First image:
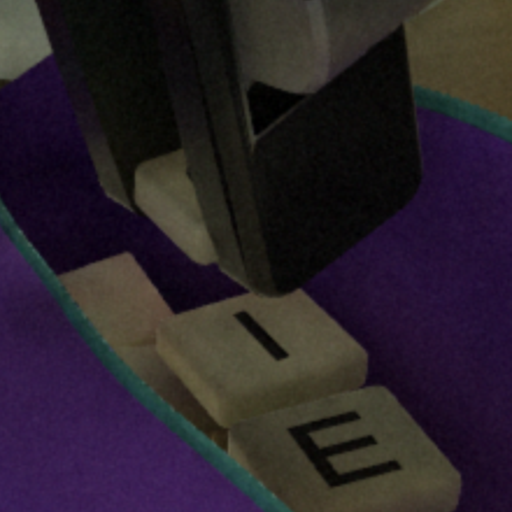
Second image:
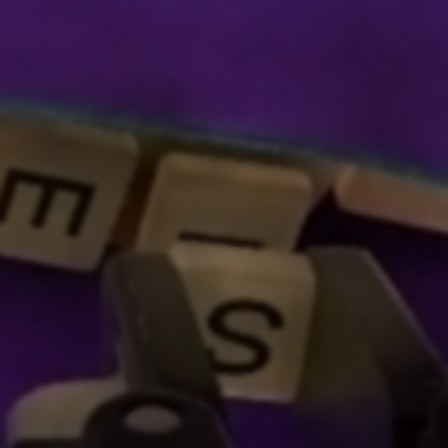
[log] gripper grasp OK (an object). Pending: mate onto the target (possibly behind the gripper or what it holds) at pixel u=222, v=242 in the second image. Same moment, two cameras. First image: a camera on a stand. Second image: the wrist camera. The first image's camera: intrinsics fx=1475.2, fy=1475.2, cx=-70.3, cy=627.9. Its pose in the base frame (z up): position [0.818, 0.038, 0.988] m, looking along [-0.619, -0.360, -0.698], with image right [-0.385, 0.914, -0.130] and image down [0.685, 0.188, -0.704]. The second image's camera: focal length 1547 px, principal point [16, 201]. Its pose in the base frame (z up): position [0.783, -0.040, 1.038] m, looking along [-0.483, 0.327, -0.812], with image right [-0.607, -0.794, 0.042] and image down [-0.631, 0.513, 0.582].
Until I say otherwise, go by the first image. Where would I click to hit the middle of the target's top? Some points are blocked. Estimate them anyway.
[259, 334]
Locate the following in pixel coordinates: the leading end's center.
[237, 209]
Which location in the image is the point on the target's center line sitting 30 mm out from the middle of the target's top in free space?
[267, 89]
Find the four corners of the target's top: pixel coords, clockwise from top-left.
[151, 318], [292, 274], [374, 351], [223, 400]
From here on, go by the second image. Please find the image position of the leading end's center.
[233, 309]
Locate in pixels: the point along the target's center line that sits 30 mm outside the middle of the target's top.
[263, 409]
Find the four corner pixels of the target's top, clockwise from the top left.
[166, 170], [317, 190], [273, 309], [130, 292]
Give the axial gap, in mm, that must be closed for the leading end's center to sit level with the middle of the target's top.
19.1 mm
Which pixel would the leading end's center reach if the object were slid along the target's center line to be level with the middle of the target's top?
[209, 209]
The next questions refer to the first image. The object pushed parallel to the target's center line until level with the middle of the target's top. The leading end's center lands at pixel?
[235, 358]
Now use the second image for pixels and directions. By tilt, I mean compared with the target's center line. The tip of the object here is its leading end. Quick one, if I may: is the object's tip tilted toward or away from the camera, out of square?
Toward
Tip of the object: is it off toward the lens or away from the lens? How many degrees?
Toward the lens, 3.4°
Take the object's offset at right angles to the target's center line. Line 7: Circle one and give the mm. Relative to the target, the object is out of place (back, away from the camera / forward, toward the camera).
Forward, toward the camera, 5.5 mm
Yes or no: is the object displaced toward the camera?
Yes
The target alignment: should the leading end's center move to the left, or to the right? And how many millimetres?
0.5 mm right
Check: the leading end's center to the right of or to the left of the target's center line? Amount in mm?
0.5 mm left
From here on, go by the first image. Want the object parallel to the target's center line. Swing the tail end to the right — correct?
no
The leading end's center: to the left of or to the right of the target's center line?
left
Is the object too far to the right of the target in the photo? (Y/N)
N
